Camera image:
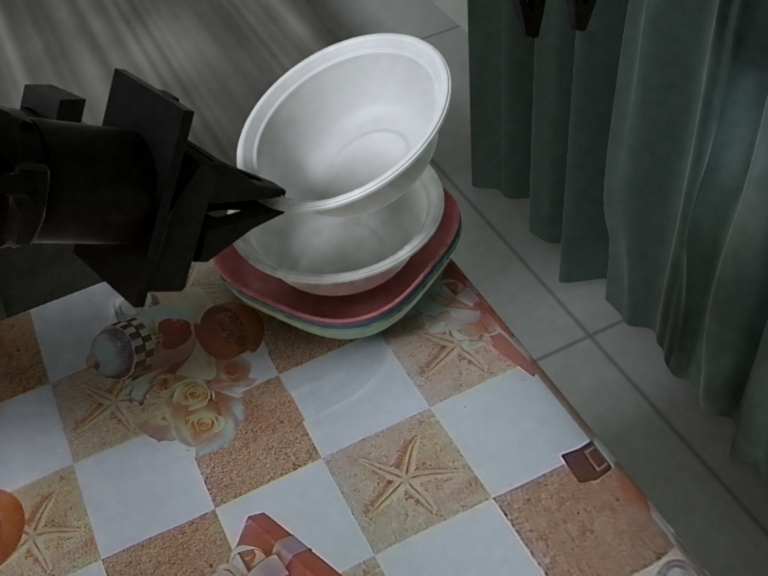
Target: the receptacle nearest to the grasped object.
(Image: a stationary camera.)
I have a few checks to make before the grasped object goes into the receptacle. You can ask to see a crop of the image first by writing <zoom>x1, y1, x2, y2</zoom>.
<zoom>220, 0, 660, 440</zoom>
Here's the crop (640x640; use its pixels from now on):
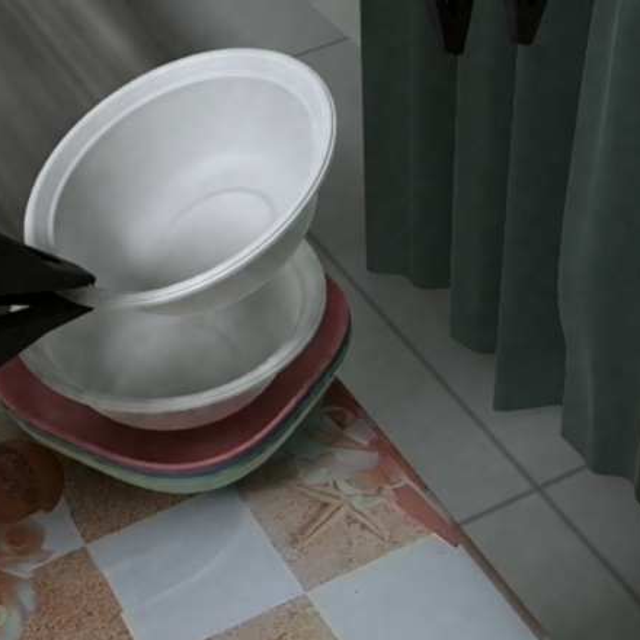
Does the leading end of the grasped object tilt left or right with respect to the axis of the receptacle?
Right
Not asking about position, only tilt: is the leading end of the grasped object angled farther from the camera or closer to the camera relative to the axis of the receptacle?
Farther
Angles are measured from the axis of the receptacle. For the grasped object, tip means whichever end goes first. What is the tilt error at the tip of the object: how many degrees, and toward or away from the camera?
5° away from the camera
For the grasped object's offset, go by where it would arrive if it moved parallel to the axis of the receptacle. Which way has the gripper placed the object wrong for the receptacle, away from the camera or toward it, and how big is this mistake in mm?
Away from the camera, 5.2 mm.
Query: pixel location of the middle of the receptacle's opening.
(166, 293)
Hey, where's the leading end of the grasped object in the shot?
(214, 239)
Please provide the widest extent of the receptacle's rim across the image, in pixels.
295 px
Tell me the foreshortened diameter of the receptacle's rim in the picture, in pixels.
191 px
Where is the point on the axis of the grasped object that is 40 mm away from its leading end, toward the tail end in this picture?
(175, 174)
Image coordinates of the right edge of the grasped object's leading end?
(300, 205)
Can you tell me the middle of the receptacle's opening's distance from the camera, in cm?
57.6 cm
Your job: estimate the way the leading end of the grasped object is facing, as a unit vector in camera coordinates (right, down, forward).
[0.38, 0.55, 0.74]
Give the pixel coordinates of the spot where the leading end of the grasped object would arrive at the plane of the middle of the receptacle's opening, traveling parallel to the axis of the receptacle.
(219, 277)
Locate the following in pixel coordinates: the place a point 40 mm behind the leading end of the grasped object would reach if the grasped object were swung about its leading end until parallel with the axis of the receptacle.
(204, 161)
